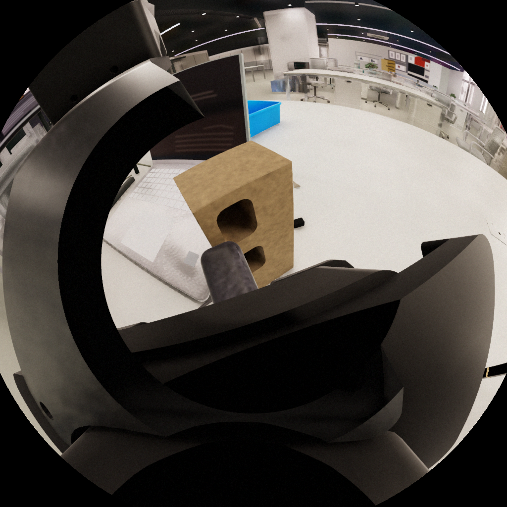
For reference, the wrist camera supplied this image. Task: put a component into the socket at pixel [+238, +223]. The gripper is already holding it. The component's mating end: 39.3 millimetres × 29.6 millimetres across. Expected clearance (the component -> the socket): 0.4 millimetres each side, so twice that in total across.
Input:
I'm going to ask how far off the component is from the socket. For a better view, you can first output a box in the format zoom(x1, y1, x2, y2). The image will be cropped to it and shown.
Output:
zoom(120, 160, 270, 310)
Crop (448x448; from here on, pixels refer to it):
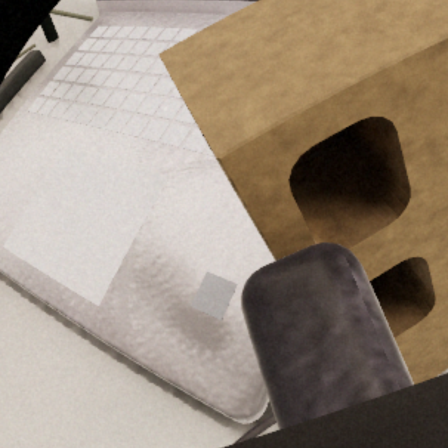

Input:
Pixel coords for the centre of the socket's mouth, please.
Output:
(355, 189)

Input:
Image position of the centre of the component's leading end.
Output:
(304, 279)

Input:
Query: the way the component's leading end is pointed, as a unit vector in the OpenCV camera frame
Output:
[-0.37, -0.82, 0.44]

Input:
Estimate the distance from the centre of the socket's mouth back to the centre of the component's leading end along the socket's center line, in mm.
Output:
11 mm

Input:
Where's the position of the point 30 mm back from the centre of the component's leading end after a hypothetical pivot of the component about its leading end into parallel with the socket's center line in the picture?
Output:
(363, 368)

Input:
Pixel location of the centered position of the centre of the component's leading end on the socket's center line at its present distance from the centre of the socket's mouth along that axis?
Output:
(376, 214)

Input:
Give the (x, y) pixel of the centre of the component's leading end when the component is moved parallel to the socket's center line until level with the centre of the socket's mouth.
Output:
(286, 251)

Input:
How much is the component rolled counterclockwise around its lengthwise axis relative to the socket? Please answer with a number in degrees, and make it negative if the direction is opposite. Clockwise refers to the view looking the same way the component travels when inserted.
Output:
2

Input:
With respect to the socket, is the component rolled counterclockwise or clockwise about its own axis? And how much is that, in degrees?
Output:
counterclockwise, 2°

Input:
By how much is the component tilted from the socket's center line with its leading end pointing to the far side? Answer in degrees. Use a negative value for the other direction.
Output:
-6

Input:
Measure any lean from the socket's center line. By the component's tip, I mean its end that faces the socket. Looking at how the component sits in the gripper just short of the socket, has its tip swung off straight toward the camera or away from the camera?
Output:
Its tip has swung 6° toward the camera.

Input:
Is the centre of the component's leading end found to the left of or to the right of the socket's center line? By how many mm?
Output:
left, 24 mm

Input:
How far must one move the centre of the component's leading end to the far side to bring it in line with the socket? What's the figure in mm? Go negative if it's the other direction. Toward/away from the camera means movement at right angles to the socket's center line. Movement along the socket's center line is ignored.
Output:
-4

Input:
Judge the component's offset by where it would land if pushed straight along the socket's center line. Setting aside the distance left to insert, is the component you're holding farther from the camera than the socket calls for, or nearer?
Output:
Farther

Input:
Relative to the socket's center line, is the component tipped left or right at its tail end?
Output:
left

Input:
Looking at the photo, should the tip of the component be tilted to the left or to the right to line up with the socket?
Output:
To the left.

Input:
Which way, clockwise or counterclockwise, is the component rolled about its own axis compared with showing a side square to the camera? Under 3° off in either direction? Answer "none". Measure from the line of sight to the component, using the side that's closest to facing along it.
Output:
counterclockwise
